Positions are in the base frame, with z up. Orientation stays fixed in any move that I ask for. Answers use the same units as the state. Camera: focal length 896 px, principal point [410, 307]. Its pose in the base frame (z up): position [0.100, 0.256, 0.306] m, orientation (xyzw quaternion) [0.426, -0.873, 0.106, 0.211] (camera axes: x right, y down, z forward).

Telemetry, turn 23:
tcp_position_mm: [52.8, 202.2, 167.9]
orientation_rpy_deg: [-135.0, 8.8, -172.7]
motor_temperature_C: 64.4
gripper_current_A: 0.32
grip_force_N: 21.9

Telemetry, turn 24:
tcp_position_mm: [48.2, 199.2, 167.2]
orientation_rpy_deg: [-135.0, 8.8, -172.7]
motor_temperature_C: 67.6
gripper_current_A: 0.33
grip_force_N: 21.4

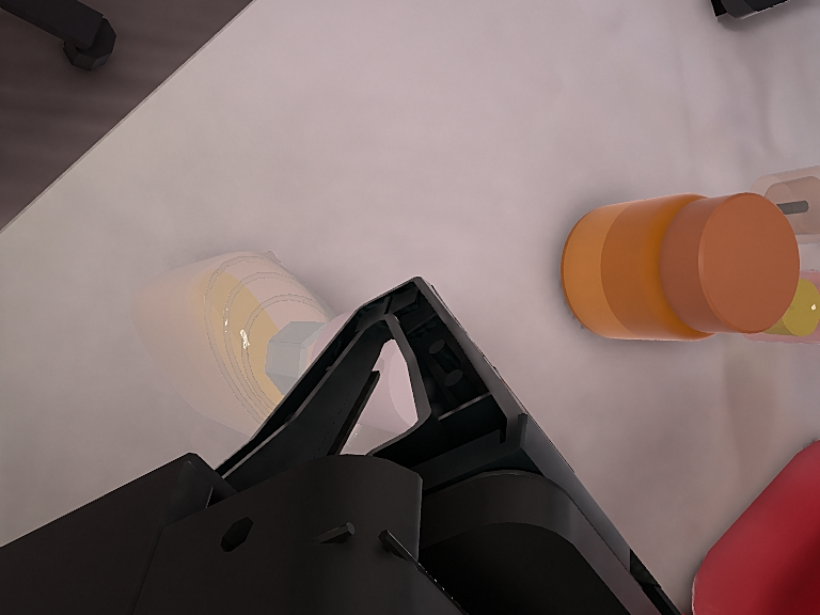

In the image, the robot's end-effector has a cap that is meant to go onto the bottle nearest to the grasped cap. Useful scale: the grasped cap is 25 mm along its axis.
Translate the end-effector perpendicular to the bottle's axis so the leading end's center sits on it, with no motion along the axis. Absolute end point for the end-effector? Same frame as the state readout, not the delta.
[49.9, 201.0, 167.2]
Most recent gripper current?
0.33 A
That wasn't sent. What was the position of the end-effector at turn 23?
[52.8, 202.2, 167.9]
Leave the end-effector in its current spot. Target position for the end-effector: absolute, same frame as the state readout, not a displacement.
[48.2, 199.2, 167.2]
